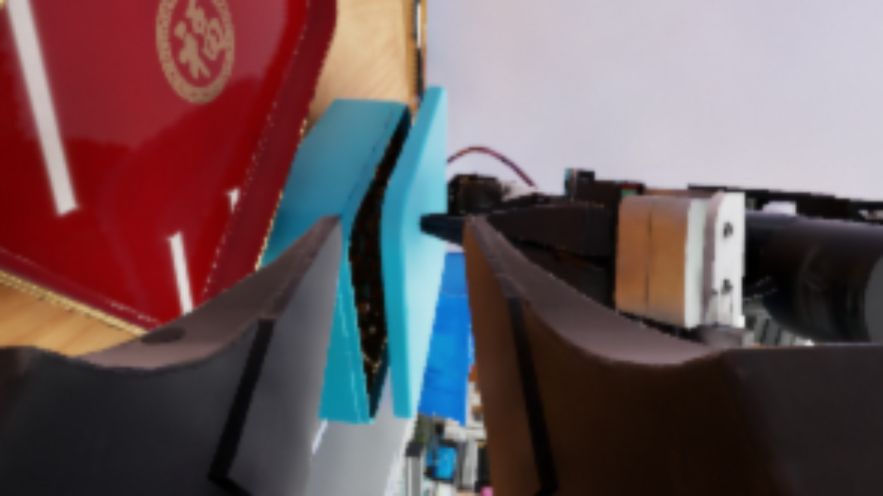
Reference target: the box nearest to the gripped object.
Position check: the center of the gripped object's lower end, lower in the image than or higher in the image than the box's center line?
Higher

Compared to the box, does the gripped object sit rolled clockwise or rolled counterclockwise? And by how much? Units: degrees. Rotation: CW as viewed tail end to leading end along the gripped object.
Clockwise, 2°

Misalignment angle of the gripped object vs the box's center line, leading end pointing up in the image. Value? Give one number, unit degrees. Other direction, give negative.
0
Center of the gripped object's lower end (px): (415, 237)
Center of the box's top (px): (392, 251)
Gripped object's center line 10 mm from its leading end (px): (428, 238)
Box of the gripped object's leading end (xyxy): [377, 76, 433, 433]
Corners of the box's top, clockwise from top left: (410, 94), (416, 257), (370, 436), (344, 238)
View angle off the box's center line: 79°
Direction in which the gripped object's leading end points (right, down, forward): [-0.99, -0.06, 0.13]
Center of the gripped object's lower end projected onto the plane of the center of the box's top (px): (391, 234)
